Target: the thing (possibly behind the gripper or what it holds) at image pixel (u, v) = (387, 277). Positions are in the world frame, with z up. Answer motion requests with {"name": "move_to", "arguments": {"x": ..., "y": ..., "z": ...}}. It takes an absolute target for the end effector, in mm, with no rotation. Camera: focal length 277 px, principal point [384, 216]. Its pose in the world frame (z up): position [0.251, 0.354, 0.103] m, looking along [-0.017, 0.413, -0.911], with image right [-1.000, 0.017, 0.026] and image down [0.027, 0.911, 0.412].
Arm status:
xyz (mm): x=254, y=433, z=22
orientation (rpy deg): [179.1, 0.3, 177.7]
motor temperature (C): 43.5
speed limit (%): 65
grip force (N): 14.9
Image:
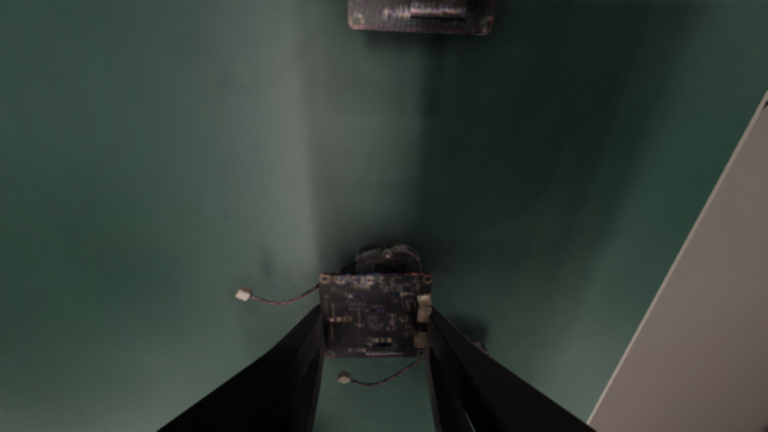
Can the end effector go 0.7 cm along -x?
{"name": "move_to", "arguments": {"x": 247, "y": 433, "z": 22}}

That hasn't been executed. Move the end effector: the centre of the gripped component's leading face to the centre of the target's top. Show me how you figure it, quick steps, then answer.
Now at x=254, y=433, z=22
Move by x=-5, y=-8, z=-11
x: 254 - 5 = 249
y: 433 - 8 = 425
z: 22 - 11 = 11
Answer: {"name": "move_to", "arguments": {"x": 249, "y": 425, "z": 11}}
